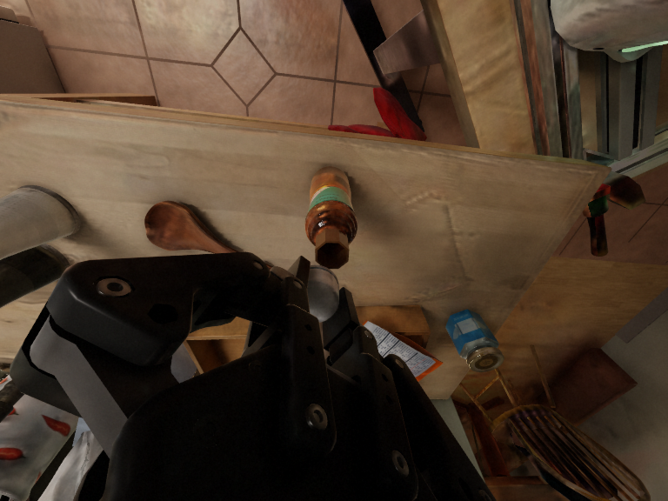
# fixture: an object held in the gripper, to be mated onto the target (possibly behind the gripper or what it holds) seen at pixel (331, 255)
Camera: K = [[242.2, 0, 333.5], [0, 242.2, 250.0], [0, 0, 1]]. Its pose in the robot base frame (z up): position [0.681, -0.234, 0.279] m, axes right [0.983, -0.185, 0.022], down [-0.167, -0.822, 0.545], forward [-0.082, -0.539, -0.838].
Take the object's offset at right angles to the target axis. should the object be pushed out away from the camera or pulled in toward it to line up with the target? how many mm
pulled in toward the camera, 11.4 mm
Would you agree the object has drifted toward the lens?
No
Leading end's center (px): (315, 286)
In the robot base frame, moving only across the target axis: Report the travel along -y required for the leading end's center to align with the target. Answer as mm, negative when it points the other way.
-8.9
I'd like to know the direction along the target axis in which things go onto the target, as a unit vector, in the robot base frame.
[0.00, 0.00, -1.00]
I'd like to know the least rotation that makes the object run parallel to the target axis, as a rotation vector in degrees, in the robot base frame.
[13, -4, 0]
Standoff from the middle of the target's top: 18.0 mm
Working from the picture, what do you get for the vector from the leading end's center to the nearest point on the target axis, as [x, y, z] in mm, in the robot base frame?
[12.6, 8.9, 0.0]
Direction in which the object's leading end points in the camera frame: [-0.05, -0.33, 0.94]
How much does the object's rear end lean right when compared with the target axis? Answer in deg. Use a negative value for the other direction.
1
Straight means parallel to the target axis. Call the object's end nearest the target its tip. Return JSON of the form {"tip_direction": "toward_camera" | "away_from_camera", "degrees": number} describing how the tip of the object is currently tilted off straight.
{"tip_direction": "away_from_camera", "degrees": 14}
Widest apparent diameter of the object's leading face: 47 px
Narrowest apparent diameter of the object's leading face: 41 px
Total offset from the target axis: 15.4 mm
